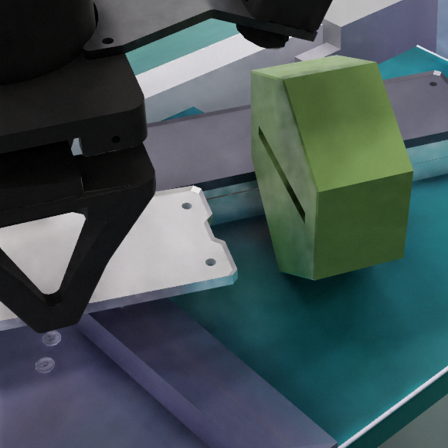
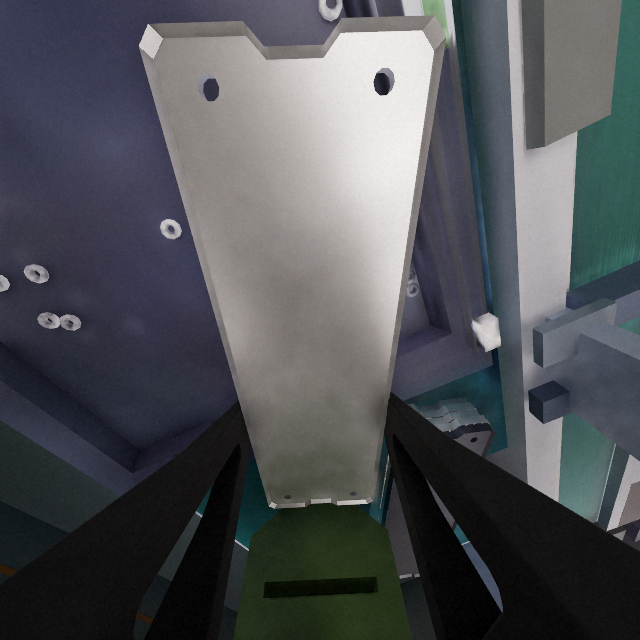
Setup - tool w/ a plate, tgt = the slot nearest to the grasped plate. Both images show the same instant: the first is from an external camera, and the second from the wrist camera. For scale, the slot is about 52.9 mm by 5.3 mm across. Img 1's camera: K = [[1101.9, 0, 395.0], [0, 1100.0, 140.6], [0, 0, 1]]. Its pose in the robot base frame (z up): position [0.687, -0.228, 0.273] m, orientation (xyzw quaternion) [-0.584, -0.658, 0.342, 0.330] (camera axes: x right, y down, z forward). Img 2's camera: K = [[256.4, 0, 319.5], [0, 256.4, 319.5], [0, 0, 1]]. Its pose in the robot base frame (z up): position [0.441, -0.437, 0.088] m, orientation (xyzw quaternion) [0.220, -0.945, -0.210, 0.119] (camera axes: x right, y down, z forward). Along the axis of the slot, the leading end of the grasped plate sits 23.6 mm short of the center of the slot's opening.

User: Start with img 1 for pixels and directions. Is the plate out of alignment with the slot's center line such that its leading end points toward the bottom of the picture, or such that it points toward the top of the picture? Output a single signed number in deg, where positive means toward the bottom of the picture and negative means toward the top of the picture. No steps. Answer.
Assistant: 2.8
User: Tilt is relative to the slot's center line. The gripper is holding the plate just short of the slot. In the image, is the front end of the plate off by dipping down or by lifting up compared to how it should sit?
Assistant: down
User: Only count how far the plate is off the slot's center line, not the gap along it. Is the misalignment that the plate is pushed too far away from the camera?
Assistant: Yes
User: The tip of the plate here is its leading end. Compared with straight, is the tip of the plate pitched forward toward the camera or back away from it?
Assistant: The tip is pitched back away from the camera.
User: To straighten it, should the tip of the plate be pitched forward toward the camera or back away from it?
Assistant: The tip should be pitched forward toward the camera.
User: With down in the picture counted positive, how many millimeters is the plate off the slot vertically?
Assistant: 16 mm
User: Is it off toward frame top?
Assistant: No
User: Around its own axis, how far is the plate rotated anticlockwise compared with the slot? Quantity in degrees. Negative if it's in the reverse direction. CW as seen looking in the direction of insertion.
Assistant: 0.1
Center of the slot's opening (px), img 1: (280, 172)
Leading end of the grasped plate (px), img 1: (219, 231)
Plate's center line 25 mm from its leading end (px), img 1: (153, 243)
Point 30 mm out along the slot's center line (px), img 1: (201, 189)
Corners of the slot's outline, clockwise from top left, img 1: (258, 124), (305, 213), (304, 224), (258, 135)
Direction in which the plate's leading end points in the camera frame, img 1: [0.90, -0.14, 0.40]
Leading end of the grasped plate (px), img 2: (321, 501)
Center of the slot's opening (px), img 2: (320, 587)
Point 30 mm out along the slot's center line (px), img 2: (318, 556)
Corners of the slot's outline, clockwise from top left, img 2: (264, 582), (376, 576), (379, 592), (262, 598)
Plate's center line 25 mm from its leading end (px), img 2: (319, 474)
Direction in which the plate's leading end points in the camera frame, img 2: [0.03, 0.85, 0.52]
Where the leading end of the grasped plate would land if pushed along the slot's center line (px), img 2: (322, 525)
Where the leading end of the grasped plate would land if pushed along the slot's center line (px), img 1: (278, 217)
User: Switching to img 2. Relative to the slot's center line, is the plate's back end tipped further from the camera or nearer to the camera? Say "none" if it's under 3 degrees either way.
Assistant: Nearer
